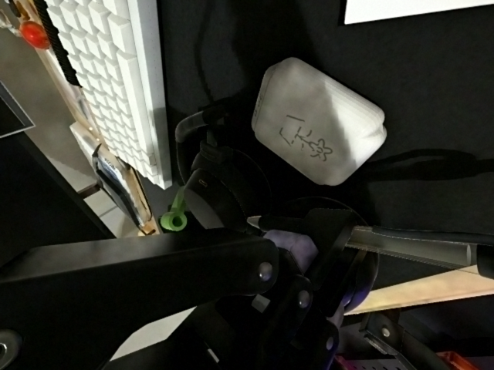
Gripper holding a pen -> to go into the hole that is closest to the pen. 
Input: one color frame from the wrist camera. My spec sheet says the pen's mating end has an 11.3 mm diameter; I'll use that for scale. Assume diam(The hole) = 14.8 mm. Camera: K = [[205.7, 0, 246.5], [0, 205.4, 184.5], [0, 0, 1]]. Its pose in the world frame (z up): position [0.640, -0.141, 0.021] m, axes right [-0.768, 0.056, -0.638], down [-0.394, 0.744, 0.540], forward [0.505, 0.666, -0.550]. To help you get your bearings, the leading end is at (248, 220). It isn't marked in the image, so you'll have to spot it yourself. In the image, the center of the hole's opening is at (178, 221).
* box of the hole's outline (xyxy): [172, 215, 183, 227]
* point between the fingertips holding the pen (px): (338, 227)
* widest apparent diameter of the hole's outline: 12 px
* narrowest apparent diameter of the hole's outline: 11 px
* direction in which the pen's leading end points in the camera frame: [-0.58, 0.04, 0.81]

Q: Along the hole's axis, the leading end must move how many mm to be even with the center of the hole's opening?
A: Hard to tell from this far: roughly 132 to 162 mm. A closer look would help.
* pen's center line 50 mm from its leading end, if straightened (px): (304, 222)
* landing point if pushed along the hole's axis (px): (178, 216)

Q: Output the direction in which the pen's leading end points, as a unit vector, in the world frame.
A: [0.84, 0.54, -0.05]

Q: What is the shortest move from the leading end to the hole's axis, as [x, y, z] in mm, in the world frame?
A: [-2.6, 3.7, 4.6]

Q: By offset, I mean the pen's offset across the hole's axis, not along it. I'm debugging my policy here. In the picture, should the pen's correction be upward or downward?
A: Downward

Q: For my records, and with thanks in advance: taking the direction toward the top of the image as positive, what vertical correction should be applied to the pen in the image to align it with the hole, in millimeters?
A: -6.5 mm

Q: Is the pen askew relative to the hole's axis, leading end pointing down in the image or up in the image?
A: up

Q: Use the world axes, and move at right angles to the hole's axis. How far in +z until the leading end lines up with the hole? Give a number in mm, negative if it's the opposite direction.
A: 4.6
